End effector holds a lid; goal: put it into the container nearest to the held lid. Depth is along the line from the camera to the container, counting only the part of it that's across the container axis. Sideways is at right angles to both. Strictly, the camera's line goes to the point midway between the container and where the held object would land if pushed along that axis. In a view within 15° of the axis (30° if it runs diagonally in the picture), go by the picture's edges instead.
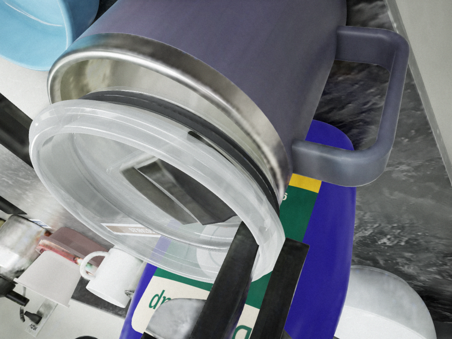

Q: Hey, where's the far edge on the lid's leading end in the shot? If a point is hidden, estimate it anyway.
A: [148, 212]
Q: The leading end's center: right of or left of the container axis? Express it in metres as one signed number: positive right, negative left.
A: 0.0068
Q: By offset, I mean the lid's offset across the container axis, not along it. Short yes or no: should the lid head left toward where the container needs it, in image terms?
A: Yes
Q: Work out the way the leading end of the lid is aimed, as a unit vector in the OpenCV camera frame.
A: [0.37, -0.74, 0.56]
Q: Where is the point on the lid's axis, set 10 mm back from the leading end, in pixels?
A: [159, 198]
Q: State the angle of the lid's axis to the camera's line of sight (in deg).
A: 61
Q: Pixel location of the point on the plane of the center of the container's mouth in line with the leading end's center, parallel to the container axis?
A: [177, 169]
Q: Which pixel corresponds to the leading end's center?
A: [172, 176]
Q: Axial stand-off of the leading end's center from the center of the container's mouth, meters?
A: 0.0033 m
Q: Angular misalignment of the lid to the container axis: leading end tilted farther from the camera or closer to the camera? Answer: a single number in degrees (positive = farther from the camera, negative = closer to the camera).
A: 3
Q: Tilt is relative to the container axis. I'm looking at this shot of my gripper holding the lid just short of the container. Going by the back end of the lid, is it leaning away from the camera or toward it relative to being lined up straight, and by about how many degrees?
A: Toward the camera, 3°
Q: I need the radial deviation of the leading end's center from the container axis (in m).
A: 0.0068
